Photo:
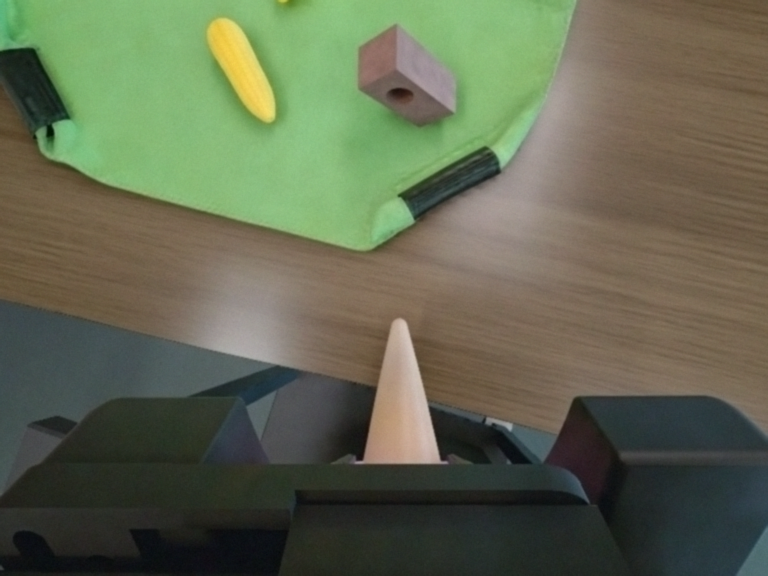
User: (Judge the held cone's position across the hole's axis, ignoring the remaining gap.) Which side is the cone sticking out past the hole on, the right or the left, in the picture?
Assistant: right
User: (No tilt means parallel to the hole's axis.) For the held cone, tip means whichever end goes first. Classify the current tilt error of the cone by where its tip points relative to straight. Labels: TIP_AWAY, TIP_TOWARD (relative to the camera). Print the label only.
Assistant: TIP_AWAY
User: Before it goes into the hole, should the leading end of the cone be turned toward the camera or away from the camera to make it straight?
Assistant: toward
